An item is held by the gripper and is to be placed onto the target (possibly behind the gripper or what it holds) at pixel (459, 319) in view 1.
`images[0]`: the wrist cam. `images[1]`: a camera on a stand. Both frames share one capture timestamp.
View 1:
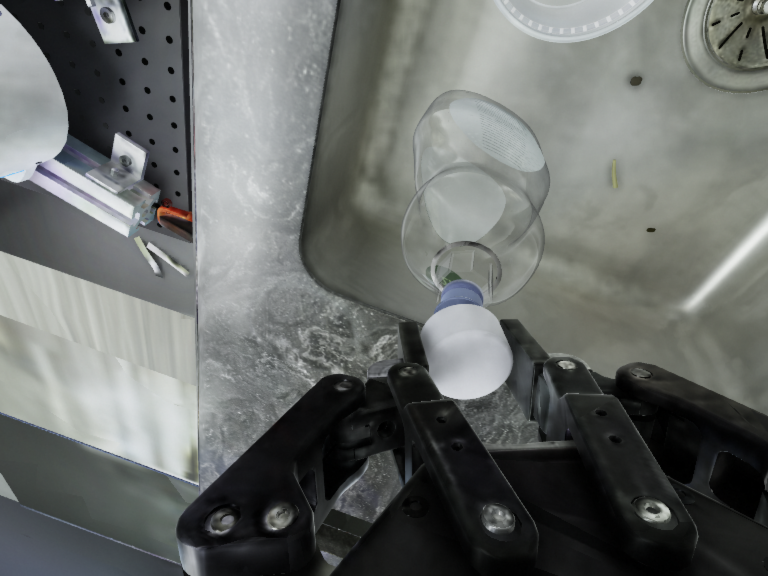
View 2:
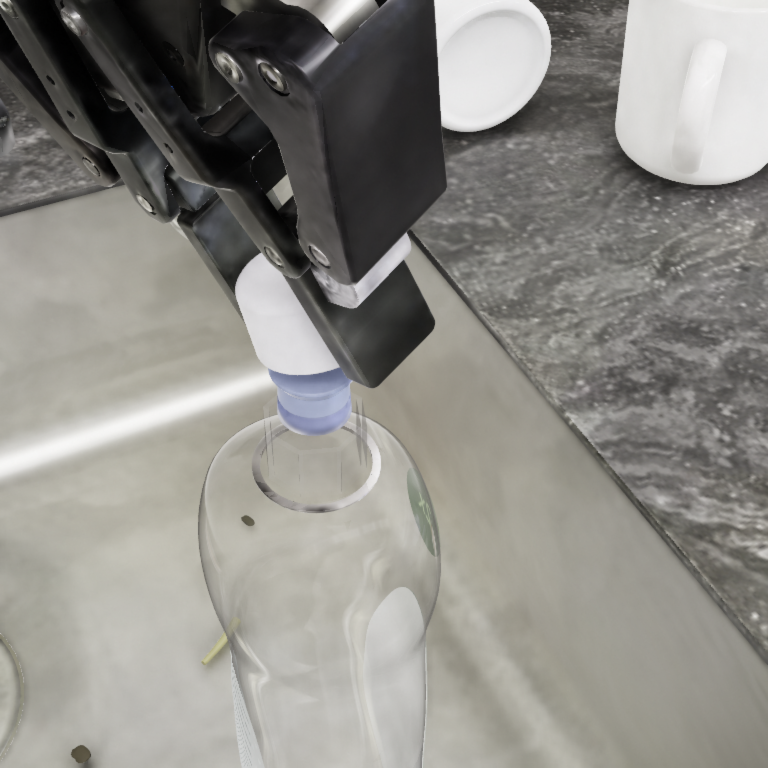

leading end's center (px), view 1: (460, 338)
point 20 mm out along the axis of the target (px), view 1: (454, 354)
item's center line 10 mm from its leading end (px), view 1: (465, 354)
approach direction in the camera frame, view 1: [0.22, -0.58, 0.78]
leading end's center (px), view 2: (323, 331)
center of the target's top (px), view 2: (312, 363)
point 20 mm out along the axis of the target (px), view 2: (310, 296)
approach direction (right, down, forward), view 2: [-0.01, 0.72, 0.69]
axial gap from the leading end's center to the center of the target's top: 6.3 mm
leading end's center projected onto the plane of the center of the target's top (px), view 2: (323, 352)
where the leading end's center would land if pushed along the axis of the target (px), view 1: (461, 327)

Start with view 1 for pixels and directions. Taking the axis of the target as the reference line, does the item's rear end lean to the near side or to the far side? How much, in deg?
7 deg to the near side

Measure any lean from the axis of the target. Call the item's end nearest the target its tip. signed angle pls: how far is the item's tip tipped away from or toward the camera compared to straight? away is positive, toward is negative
+7°

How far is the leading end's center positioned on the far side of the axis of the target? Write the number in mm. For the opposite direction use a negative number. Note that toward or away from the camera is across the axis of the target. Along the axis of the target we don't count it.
4.3

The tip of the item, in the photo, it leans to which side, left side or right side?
left

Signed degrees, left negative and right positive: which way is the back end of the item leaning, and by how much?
+15°

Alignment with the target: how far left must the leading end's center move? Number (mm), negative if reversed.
1.2
